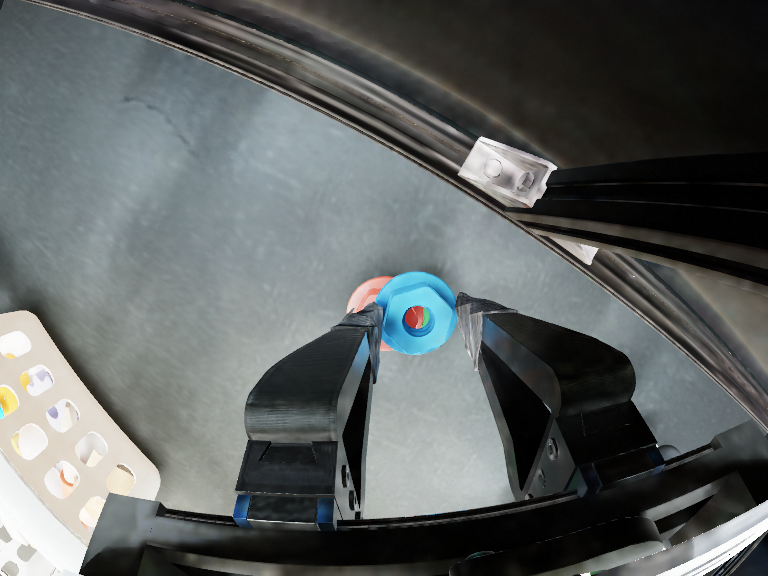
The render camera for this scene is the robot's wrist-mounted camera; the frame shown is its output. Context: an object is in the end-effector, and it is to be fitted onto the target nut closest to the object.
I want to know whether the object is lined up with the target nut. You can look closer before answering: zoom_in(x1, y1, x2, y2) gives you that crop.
zoom_in(330, 220, 530, 420)
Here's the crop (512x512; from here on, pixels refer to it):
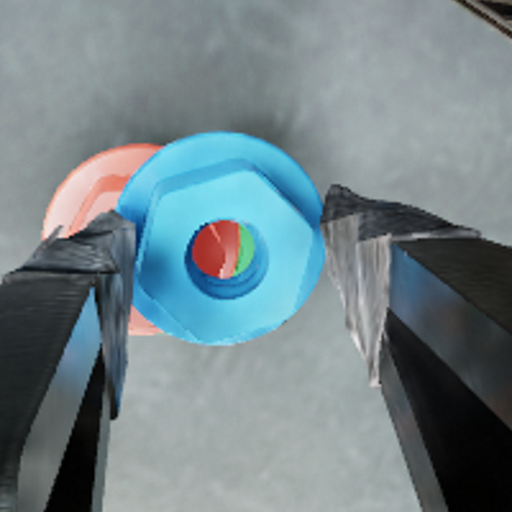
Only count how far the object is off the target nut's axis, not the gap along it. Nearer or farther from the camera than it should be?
nearer
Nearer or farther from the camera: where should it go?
farther
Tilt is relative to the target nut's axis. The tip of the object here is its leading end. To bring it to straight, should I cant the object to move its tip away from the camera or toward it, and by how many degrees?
Tip toward the camera, 4°
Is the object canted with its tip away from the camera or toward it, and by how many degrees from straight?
Tip away from the camera, 4°
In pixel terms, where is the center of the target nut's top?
(144, 261)
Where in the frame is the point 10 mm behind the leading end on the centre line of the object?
(225, 254)
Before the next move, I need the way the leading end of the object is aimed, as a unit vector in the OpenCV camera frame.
[-0.01, -0.16, 0.99]
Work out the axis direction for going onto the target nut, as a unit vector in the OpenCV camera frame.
[-0.04, -0.22, 0.98]
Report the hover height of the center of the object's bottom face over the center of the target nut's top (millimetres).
4.1 mm
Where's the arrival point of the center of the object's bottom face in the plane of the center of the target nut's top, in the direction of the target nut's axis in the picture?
(216, 231)
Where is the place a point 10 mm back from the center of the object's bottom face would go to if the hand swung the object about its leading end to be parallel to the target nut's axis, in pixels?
(226, 258)
